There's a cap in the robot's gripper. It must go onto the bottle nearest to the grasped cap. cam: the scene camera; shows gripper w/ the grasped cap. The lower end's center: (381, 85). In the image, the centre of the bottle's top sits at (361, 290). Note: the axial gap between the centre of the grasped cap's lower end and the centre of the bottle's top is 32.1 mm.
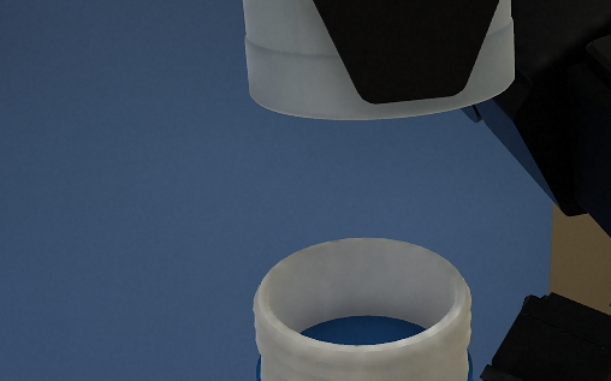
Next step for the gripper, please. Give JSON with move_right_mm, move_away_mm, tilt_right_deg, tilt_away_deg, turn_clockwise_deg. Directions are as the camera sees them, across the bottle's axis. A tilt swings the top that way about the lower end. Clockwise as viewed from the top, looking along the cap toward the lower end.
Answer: {"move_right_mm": -4.0, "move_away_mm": -9.0, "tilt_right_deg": 2, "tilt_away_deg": -10, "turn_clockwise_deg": 0}

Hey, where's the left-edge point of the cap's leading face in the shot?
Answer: (250, 93)

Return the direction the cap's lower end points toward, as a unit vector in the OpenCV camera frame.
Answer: [0.07, 0.94, 0.32]

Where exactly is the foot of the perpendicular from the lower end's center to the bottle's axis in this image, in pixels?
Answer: (355, 111)

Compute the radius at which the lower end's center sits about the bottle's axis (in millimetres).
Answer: 9.9

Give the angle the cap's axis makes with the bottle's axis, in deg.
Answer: 10.6
